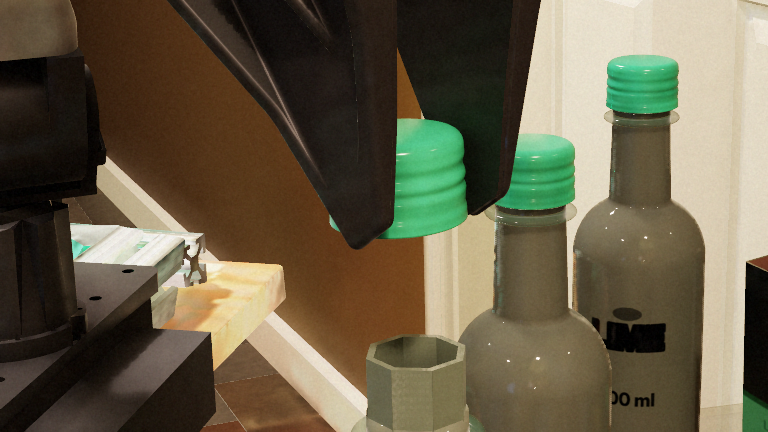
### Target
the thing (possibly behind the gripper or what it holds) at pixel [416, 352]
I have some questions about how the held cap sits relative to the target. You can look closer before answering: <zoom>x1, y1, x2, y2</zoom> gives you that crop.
<zoom>210, 52, 590, 432</zoom>
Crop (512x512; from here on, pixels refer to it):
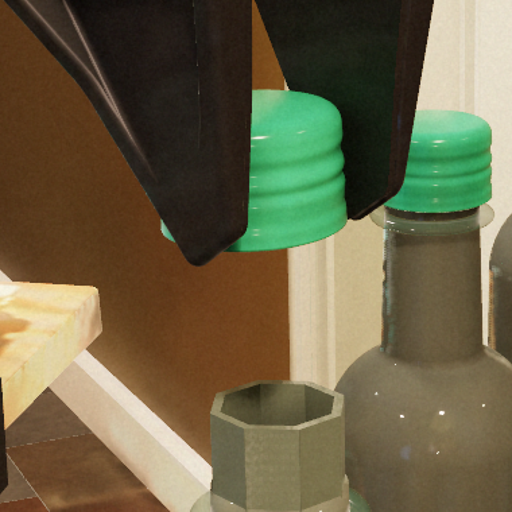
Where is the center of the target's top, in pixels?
[277, 404]
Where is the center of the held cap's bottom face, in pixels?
[254, 225]
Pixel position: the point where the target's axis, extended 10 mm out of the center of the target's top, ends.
[276, 339]
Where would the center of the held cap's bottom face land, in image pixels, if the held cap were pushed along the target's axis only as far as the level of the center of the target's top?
[259, 426]
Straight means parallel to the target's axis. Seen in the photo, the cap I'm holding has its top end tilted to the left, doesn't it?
Yes
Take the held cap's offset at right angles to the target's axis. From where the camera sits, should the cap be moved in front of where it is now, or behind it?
behind
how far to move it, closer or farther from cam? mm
farther, 8.1 mm
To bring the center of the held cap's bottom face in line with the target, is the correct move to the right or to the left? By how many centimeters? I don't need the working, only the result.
0.27 cm right
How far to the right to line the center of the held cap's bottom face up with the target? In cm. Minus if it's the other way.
0.27
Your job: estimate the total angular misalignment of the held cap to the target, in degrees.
1.6
